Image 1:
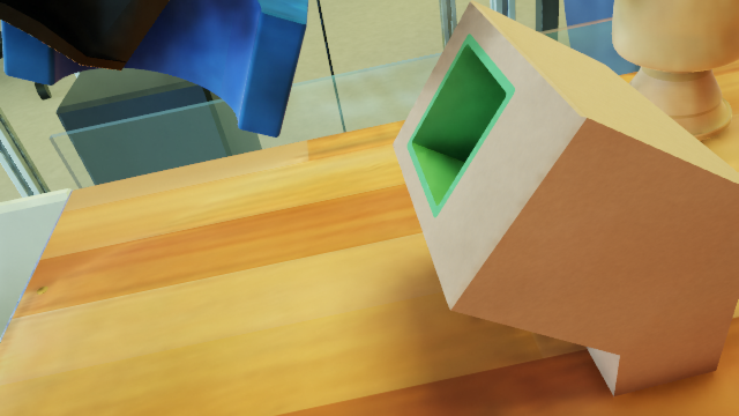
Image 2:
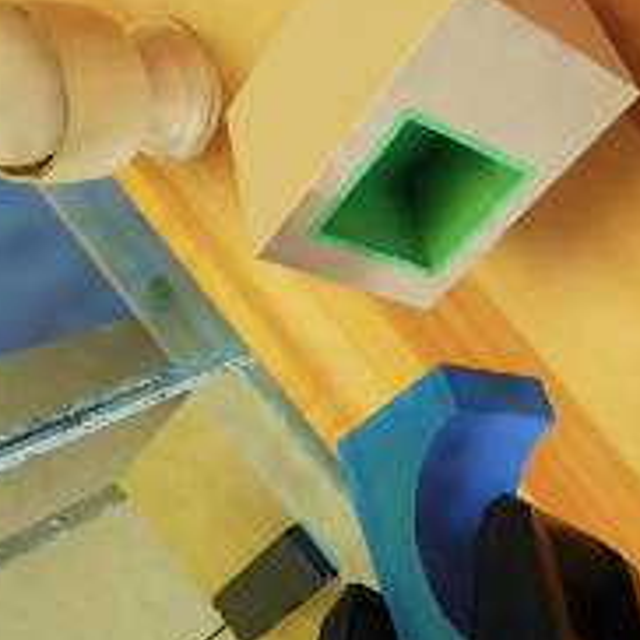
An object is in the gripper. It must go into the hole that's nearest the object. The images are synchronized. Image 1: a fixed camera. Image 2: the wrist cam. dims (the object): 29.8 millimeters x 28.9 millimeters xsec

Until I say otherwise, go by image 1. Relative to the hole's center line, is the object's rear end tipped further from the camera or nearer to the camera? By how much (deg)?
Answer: further, 6.3°
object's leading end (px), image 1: [295, 58]
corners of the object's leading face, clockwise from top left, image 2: [332, 442], [439, 359], [540, 375], [437, 447]
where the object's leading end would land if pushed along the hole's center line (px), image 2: [395, 264]
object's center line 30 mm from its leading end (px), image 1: [168, 25]
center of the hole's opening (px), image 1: [452, 122]
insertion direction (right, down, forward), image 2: [-0.26, -0.79, 0.56]
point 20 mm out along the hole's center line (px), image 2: [448, 277]
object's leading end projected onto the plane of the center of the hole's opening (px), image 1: [426, 110]
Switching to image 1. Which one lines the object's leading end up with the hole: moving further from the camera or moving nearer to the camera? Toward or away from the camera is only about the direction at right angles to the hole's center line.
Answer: nearer
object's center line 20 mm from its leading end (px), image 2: [474, 505]
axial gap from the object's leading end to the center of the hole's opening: 37 mm
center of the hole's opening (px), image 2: [422, 202]
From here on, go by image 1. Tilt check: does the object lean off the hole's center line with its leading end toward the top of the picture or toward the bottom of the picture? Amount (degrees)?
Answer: up, 7.0°
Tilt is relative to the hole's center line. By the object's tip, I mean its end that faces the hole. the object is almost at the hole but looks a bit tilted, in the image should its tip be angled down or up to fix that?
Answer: its tip should be angled down.
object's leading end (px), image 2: [438, 408]
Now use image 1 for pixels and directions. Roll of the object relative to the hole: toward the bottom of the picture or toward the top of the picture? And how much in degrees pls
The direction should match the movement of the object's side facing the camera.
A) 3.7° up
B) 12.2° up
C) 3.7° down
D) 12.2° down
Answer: C
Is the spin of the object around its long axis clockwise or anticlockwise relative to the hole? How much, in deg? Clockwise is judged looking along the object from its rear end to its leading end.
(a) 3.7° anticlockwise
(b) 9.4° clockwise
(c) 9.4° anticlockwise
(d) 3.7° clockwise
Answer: d
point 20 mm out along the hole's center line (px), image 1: [377, 92]
